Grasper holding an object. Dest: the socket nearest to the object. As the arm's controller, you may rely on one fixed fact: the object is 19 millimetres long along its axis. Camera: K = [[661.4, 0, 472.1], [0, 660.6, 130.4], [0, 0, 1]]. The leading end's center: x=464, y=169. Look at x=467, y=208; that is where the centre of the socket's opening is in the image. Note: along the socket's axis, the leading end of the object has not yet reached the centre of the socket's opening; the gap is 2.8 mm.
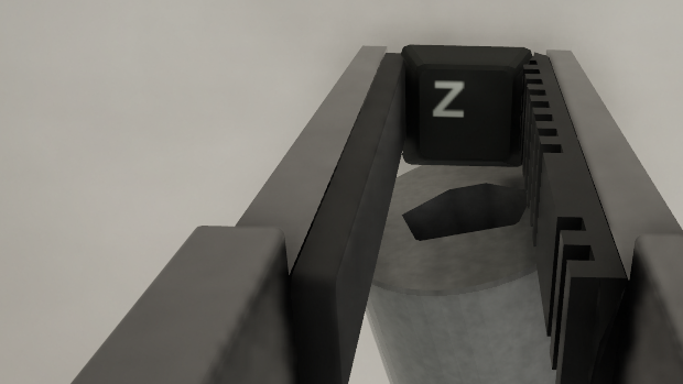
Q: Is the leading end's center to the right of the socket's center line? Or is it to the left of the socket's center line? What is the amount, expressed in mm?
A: right, 0.9 mm

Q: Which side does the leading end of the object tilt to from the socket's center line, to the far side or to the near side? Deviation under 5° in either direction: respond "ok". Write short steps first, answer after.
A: Leading end at x=464, y=169
10 mm back along its center line: x=465, y=106
If it were straight, that would be at x=449, y=108
The difference has a component of 0.3 px to the far side
At about 2.66 px/mm, that's 0.3 / 2.66 = 0.1 mm
Its tail end leans asin(0.1 / 10) = 1° that way, so its leading end points to the near side
=> ok

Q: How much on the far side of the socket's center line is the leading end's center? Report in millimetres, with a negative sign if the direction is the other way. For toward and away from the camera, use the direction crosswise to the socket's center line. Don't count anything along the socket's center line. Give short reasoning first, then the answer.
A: Leading end at x=464, y=169, socket at x=467, y=208
Gap along the axis ≈ 2.8 mm
Pushed straight in, it lands at x=468, y=185
Its miss has a component of 21.5 px to the far side
Scale that way ≈ 3.43 px/mm
Offset = 21.5 / 3.43 = 6.3 mm
=> 6.3

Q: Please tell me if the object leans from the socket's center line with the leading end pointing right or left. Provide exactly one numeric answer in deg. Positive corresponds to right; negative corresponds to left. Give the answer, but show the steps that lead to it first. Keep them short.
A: Leading end at x=464, y=169
10 mm back along its center line: x=465, y=106
If it were straight, that would be at x=449, y=108
The difference has a component of 15.9 px right
At about 7.04 px/mm, that's 15.9 / 7.04 = 2.3 mm
Its tail end leans asin(2.3 / 10) = 13° that way, so its leading end points left
=> -13

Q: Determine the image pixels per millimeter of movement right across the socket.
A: 7.1
